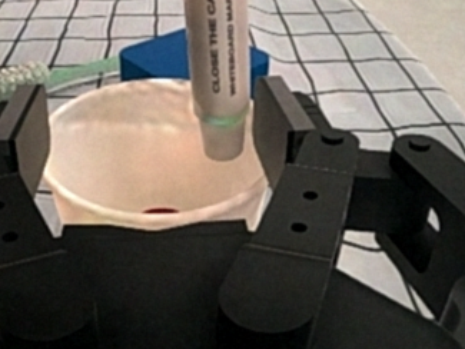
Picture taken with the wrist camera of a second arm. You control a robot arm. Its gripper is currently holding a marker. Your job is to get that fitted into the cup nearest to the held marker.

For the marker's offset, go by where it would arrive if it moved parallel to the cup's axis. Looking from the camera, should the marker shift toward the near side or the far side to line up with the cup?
Far side
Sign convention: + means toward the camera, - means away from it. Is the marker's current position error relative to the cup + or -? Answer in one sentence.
The error is +.
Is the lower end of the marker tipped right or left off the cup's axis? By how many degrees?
4 degrees right
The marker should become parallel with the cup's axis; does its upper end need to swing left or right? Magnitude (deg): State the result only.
4 degrees right
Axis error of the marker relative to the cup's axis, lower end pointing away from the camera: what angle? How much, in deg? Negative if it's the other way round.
+4
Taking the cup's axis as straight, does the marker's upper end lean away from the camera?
no
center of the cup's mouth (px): [158, 136]
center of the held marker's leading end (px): [223, 149]
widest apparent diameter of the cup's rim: 232 px
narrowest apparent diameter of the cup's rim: 132 px
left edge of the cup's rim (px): [44, 133]
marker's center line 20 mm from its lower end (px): [220, 88]
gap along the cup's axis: 4.7 mm
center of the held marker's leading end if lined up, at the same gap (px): [158, 123]
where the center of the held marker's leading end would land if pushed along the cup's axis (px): [222, 162]
